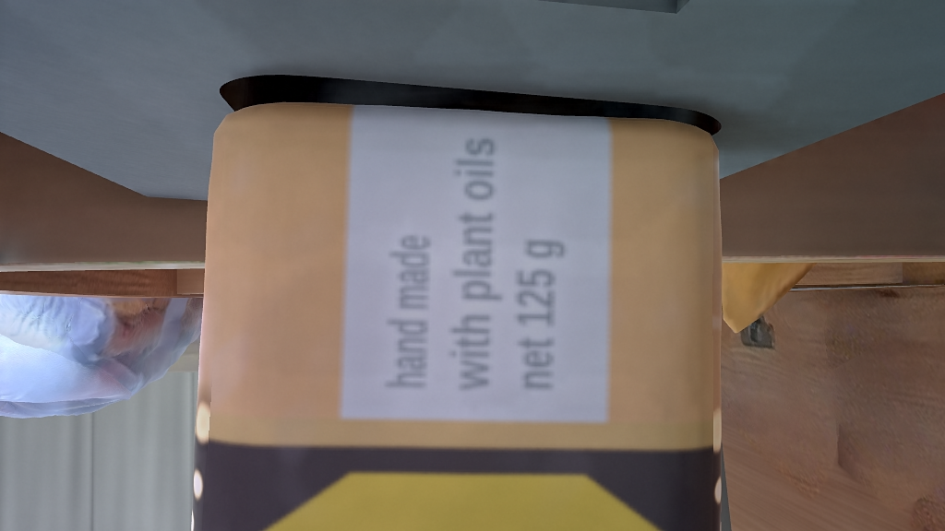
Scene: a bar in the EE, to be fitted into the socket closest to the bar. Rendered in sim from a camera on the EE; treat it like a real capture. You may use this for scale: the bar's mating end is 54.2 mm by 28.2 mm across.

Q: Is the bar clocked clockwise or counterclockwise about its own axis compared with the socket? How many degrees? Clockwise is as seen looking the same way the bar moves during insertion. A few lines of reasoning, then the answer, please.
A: Across its leading end, its midline runs from (245, 118) to (684, 135)
Matched to the socket, that would run from (243, 115) to (680, 137)
So it's rolled about 3° counterclockwise
So: Counterclockwise, 3 deg
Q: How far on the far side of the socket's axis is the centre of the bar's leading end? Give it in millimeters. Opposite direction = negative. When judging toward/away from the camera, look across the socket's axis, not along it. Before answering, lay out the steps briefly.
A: Leading end at (468, 126), socket at (471, 126)
Gap along the axis ≈ 1.4 mm
Pushed straight in, it lands at (469, 114)
Its miss has a component of 11.7 px toward the camera
Scale that way ≈ 2.12 px/mm
Offset = 11.7 / 2.12 = 5.5 mm
So: -5.5
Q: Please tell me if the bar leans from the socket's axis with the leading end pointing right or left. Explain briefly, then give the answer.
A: Leading end at (468, 126)
30 mm back along its center line: (462, 392)
If it were straight, that would be at (454, 391)
The difference has a component of 7.2 px right
At about 8.96 px/mm, that's 7.2 / 8.96 = 0.8 mm
Its back end leans asin(0.8 / 30) = 2° that way, so its leading end points left
So: Left
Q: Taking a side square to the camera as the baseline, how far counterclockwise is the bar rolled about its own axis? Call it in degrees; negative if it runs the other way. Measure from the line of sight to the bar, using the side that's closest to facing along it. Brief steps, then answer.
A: Across its leading end, its midline runs from (245, 118) to (684, 135)
Square to the camera, that would run from (248, 120) to (687, 132)
So it's rolled about 3° clockwise
So: -3
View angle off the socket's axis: 76 deg
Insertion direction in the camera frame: [0.05, -1.00, 0.06]
